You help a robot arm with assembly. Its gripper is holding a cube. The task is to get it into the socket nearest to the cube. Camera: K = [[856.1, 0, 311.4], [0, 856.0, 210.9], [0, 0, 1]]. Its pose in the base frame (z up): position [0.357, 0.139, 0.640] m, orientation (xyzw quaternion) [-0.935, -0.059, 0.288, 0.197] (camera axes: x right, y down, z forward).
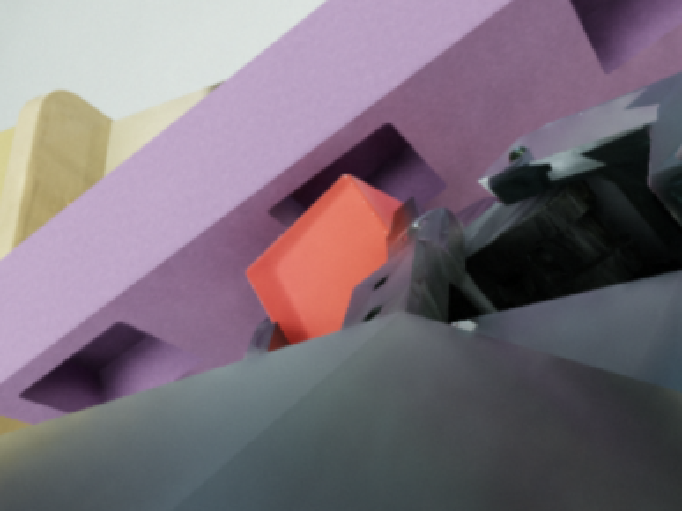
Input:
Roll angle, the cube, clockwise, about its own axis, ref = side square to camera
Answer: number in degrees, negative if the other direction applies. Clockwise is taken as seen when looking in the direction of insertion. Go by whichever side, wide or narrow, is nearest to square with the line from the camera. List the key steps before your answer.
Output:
Across its leading end, its midline runs from [284, 284] to [383, 190]
Square to the camera, that would run from [272, 277] to [392, 199]
So it's rolled about 20° anticlockwise
So: -20
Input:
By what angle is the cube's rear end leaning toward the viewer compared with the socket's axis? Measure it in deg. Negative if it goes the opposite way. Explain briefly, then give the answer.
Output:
If it were straight, the cube would be seen about 54° from end-on
It's seen about 59° from end-on
Its rear end leans 59 - 54 = 5° away from the viewer, so its leading end points toward the viewer
So: -5
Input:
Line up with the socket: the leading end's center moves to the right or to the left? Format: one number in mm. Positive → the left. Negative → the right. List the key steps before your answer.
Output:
Leading end at [332, 238], socket at [361, 198]
Gap along the axis ≈ 9.0 mm
Pushed straight in, it lands at [317, 207]
Its miss has a component of 42.9 px to the left
Scale that way ≈ 4.6 px/mm
Offset = 42.9 / 4.6 = 9.3 mm
So: -9.3
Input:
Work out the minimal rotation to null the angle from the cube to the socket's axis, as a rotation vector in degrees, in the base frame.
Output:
[-4, -4, -5]
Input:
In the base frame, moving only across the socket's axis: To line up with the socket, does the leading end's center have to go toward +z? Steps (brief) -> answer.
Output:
Move to the right ≈ 9.3 mm, along [0.76, 0.61, -0.25]
Move away from the viewer ≈ 4.3 mm, along [-0.19, -0.16, -0.97]
z: 9.3 × -0.25 + 4.3 × -0.97 = -6.5 mm
So: no
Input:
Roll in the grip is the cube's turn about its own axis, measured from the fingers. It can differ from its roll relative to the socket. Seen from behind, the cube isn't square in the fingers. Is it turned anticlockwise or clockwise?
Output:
anticlockwise
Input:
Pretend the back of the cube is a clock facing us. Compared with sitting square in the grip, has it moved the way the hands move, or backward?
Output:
It has moved backward, 8°.
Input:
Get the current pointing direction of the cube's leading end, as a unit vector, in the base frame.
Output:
[-0.68, 0.72, 0.10]
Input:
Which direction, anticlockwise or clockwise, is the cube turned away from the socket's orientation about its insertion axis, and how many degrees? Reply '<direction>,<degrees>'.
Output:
anticlockwise,8
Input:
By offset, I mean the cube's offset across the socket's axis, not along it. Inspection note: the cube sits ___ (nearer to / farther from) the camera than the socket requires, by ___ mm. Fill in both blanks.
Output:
Nearer to, 4.3 mm
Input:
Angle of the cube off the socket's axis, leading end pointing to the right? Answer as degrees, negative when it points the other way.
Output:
-6
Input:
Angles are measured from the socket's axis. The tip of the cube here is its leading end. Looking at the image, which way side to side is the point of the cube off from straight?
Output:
Left
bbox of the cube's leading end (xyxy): [241, 169, 416, 296]
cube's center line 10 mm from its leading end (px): [355, 273]
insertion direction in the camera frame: [-0.34, -0.71, 0.61]
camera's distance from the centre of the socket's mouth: 18.8 cm
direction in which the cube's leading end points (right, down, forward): [-0.45, -0.70, 0.55]
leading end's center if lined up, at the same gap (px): [377, 228]
